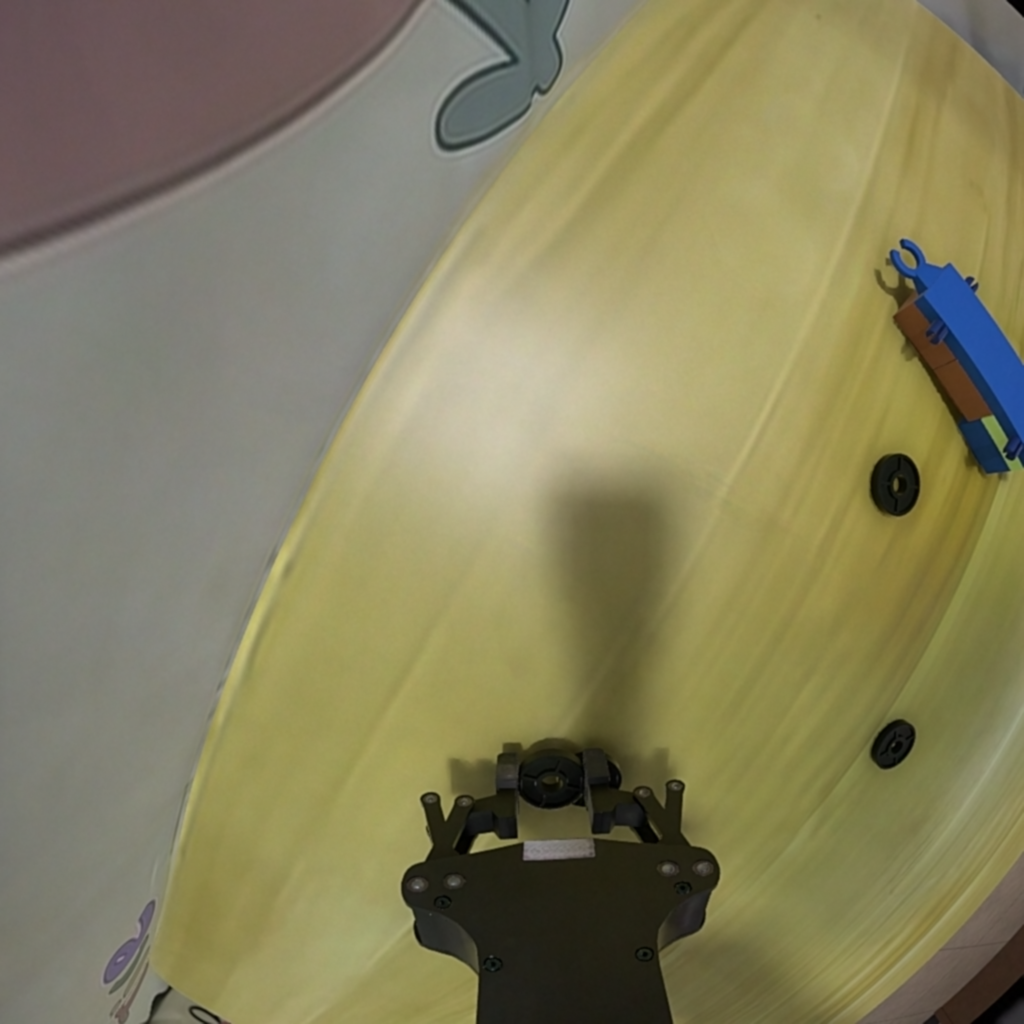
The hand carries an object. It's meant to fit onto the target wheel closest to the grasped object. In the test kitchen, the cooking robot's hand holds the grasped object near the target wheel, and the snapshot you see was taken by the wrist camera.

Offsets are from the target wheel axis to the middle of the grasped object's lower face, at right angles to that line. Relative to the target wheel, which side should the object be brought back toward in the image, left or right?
Right
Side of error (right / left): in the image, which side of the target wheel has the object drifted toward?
Left
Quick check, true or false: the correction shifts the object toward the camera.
False
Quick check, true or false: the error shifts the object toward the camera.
True
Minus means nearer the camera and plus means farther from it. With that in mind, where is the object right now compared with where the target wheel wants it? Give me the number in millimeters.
-11.0 mm
